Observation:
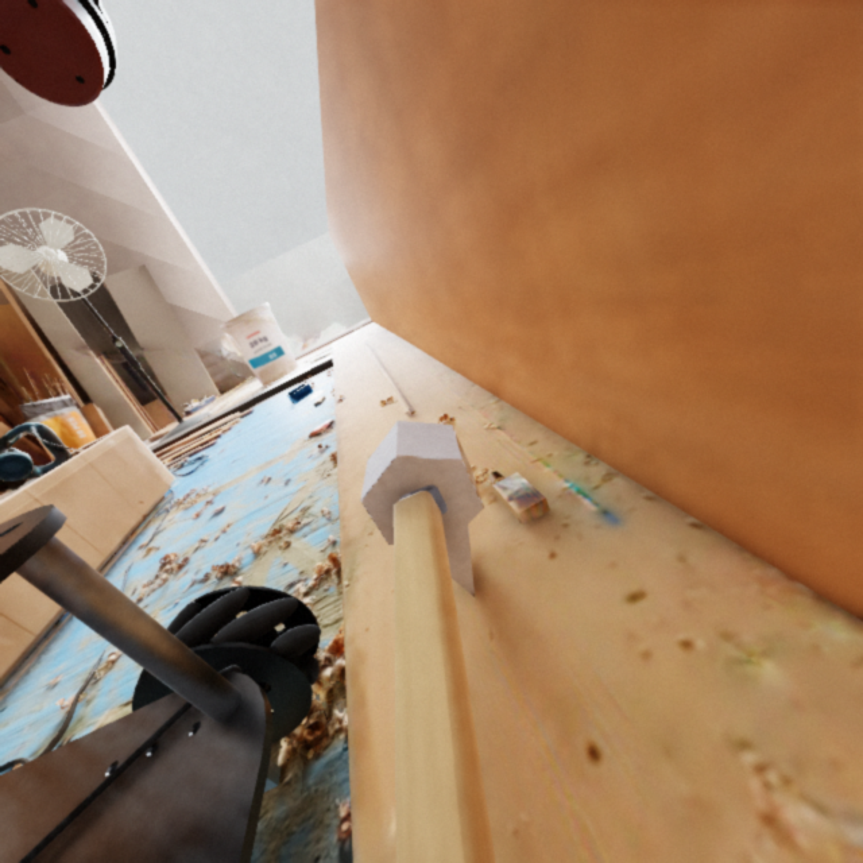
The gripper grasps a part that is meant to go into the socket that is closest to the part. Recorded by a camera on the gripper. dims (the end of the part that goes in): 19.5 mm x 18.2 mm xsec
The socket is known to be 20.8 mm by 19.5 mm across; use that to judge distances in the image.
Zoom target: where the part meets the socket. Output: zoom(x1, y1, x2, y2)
zoom(360, 420, 570, 630)
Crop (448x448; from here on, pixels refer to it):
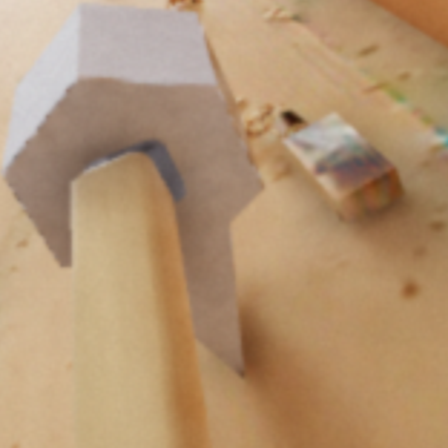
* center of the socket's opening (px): [135, 182]
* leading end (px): [121, 184]
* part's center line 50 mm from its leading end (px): [138, 373]
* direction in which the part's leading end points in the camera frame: [-0.09, -0.47, 0.88]
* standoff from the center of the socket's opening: 4 mm
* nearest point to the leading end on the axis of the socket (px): [136, 192]
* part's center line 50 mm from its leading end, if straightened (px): [131, 363]
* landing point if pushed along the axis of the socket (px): [121, 174]
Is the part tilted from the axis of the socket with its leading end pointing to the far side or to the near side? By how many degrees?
near side, 2.9 degrees
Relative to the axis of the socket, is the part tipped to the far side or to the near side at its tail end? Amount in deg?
far side, 2.9 degrees
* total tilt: 3.1 degrees
